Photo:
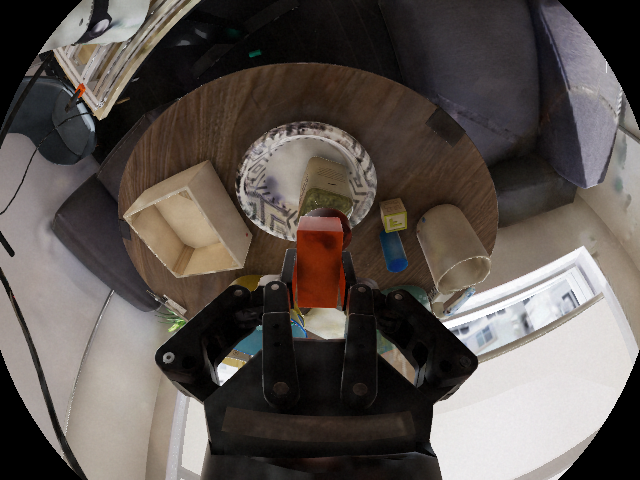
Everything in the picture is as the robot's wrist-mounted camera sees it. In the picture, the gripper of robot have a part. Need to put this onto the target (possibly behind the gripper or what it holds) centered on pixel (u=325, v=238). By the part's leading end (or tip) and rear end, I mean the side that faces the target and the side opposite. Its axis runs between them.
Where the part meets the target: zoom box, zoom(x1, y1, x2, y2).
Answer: zoom(260, 210, 370, 320)
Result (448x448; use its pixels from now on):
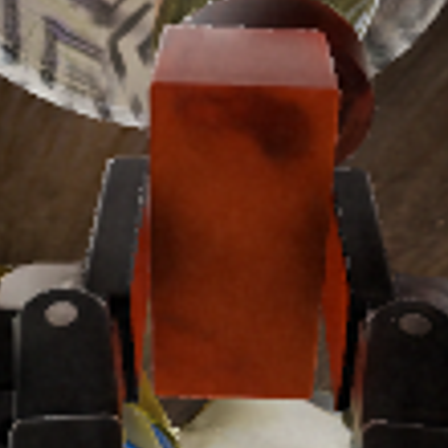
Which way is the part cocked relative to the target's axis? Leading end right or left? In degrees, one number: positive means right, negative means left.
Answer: -0.4
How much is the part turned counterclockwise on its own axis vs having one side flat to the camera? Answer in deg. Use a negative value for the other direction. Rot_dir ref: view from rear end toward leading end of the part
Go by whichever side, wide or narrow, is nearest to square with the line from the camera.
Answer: -1.4
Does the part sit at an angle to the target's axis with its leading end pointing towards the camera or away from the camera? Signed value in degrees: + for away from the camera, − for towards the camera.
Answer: +20.3
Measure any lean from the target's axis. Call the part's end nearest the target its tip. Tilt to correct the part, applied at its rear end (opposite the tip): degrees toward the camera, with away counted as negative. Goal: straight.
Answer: -20.3°
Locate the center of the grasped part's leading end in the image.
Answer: (238, 177)
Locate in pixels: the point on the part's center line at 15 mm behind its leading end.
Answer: (238, 216)
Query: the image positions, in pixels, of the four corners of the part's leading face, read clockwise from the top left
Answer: (163, 23), (325, 29), (304, 309), (163, 305)
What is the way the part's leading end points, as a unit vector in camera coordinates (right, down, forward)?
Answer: [0.00, -0.40, 0.92]
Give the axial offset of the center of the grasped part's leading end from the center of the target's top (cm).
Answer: 1.69
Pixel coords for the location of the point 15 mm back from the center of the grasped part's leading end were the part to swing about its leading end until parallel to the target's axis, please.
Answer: (238, 239)
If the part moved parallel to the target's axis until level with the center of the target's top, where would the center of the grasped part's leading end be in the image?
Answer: (239, 115)
